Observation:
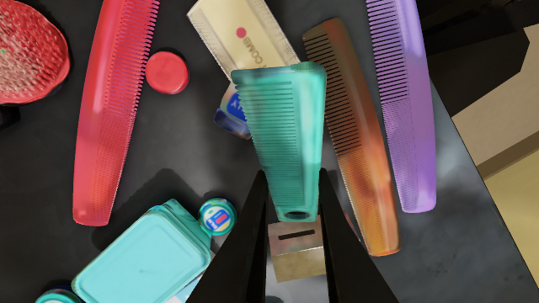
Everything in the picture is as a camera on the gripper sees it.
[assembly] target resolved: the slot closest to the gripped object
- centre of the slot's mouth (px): x=296, y=234
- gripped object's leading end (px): x=297, y=219
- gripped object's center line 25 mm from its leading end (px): x=296, y=208
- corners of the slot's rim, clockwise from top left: x=277, y=236, x=314, y=229, x=315, y=233, x=278, y=240
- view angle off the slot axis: 40°
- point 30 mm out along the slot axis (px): x=292, y=207
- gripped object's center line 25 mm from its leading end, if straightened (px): x=294, y=195
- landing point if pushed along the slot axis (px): x=299, y=234

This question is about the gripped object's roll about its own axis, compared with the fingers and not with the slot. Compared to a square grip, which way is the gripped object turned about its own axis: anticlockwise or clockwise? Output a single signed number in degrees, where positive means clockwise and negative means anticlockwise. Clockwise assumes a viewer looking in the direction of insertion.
1

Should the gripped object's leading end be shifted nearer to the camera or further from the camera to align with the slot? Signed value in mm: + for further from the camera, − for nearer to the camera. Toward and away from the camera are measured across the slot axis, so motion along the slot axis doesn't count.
-0.1

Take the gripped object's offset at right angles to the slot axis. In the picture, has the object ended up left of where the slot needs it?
No

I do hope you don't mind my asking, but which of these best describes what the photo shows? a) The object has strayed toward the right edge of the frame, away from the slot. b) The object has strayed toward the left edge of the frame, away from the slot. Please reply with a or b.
a

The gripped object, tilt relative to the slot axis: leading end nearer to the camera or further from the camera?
further

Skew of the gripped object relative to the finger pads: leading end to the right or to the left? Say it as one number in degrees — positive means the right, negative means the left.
0

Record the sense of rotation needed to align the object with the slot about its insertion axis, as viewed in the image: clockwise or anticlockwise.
anticlockwise

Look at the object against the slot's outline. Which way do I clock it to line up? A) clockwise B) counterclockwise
B
